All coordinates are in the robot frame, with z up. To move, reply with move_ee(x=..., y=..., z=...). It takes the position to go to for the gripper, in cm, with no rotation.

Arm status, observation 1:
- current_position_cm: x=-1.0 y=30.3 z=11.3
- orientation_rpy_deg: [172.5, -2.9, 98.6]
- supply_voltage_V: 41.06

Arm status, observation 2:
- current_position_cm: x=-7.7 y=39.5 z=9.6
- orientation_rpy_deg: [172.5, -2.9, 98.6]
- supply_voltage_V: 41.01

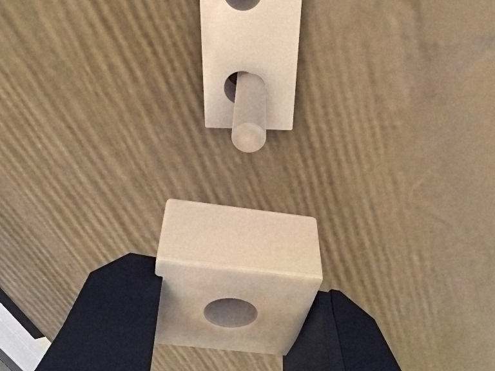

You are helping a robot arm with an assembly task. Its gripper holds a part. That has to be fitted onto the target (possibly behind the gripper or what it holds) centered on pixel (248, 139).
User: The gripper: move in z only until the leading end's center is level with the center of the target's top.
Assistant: move_ee(x=-7.7, y=39.5, z=6.0)
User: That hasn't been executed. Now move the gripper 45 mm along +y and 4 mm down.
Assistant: move_ee(x=-7.7, y=44.0, z=9.2)
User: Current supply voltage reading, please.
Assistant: 41.01 V
